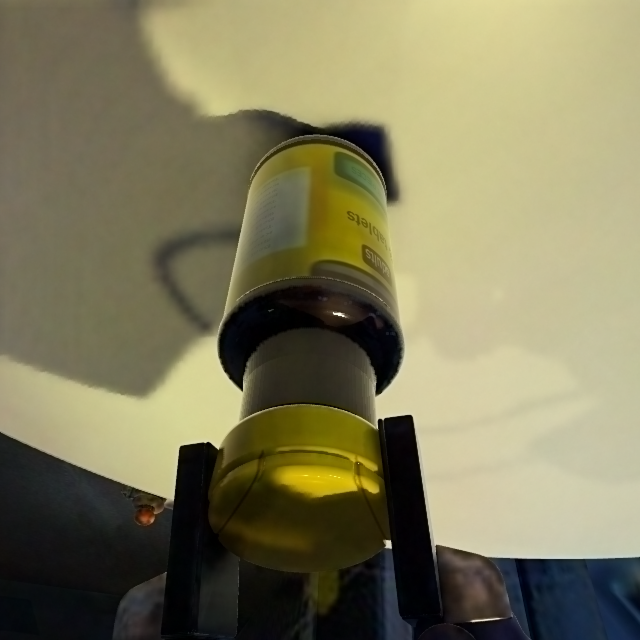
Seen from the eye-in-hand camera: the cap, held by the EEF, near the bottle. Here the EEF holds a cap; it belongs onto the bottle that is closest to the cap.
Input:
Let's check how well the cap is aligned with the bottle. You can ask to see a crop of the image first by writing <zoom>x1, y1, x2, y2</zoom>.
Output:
<zoom>110, 360, 390, 640</zoom>
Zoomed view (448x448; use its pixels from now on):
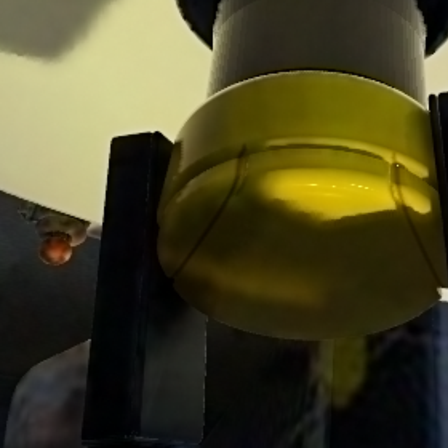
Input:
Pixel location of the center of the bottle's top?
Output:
[315, 136]
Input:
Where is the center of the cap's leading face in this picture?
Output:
[312, 166]
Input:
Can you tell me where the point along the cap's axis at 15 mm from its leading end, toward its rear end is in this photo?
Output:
[309, 262]
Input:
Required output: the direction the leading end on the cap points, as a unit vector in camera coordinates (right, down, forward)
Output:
[0.01, -0.62, 0.78]
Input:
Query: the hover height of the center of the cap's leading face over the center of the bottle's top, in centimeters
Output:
0.37 cm
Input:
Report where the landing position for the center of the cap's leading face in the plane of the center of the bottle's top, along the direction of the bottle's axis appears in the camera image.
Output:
[314, 143]
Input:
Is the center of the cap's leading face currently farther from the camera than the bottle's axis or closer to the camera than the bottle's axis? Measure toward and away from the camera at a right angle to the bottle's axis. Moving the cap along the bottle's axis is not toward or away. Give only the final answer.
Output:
farther
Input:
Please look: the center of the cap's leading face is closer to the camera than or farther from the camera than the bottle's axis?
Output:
farther
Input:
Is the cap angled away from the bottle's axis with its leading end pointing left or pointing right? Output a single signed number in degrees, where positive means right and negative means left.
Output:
-1
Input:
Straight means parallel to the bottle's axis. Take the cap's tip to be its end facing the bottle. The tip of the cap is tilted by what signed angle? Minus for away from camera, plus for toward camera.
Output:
-7°
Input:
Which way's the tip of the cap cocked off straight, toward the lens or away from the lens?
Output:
Away
